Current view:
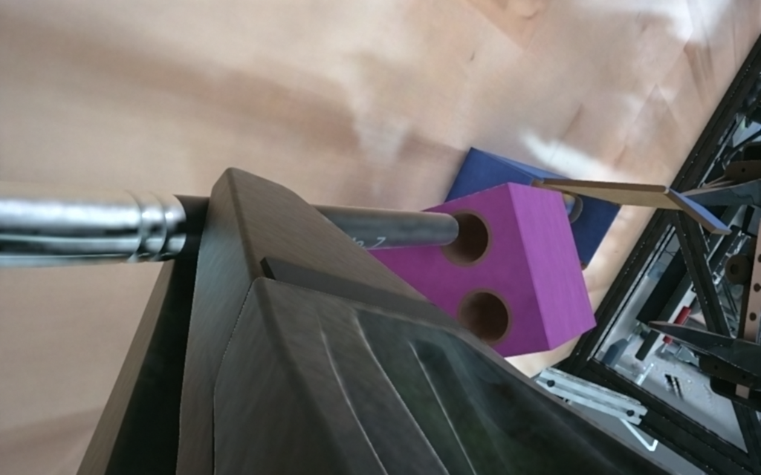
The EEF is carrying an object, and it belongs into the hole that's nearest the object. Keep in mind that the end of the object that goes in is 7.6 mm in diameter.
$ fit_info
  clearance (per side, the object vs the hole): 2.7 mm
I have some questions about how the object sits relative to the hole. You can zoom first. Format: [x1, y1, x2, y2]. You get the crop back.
[360, 130, 530, 300]
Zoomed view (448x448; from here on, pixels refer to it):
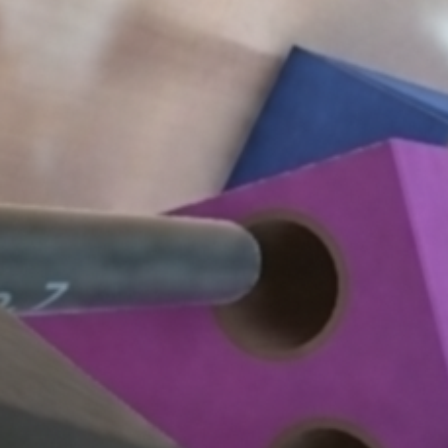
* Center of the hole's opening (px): [276, 285]
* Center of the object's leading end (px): [230, 262]
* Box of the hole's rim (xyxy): [217, 219, 338, 351]
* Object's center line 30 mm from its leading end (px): [59, 260]
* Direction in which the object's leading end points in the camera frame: [0.51, -0.01, 0.86]
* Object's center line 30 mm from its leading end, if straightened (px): [48, 261]
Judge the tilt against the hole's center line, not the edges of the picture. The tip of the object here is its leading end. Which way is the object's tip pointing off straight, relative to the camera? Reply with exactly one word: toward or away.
away
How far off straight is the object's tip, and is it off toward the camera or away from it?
2°, away from the camera
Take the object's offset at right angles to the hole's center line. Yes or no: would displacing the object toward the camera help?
No
